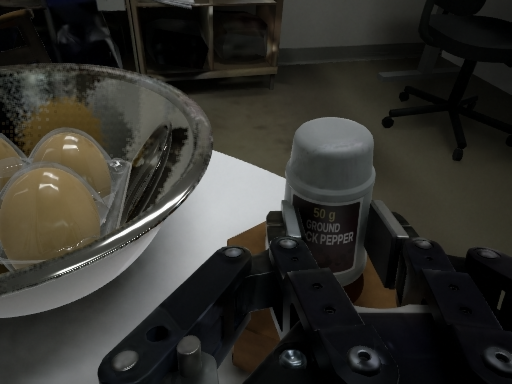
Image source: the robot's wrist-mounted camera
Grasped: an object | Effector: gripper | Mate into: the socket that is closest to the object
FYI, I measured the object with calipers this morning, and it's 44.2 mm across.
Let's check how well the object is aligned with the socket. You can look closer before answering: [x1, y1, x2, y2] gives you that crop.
[200, 100, 470, 370]
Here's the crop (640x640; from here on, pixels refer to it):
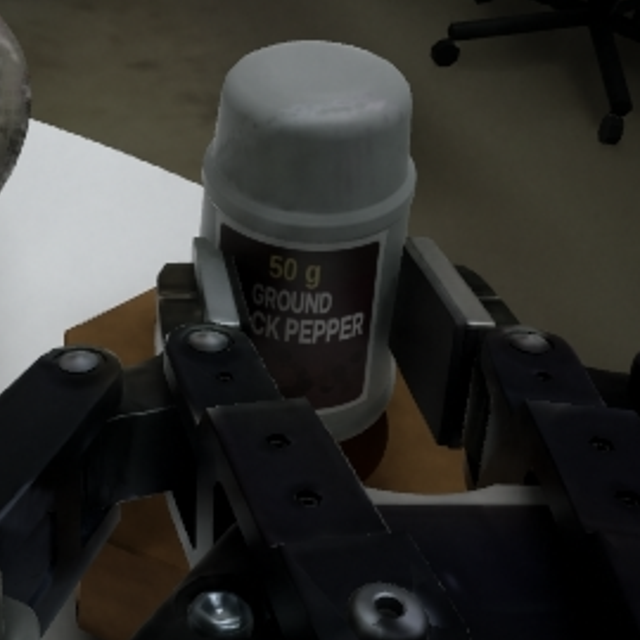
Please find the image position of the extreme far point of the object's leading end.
[305, 301]
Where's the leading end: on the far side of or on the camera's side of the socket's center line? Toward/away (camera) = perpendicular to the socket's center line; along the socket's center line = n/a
far side
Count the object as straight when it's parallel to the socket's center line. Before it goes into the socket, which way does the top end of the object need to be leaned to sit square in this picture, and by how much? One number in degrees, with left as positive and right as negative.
-6°
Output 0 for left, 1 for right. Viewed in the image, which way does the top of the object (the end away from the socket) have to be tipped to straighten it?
1
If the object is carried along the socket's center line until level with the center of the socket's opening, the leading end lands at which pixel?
[282, 382]
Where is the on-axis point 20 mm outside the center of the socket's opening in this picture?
[297, 342]
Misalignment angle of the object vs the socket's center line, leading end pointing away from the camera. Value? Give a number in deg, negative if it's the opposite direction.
-1
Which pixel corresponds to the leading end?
[286, 367]
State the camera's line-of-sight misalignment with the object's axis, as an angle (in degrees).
45°
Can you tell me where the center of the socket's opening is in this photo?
[279, 407]
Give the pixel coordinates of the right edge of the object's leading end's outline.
[393, 390]
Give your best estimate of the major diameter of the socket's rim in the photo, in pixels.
221 px
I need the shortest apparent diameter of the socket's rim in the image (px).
166 px
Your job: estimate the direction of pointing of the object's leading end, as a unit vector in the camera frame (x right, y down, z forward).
[0.03, 0.81, 0.59]
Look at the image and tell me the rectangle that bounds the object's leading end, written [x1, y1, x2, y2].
[183, 299, 392, 450]
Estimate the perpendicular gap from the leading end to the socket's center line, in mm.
7 mm
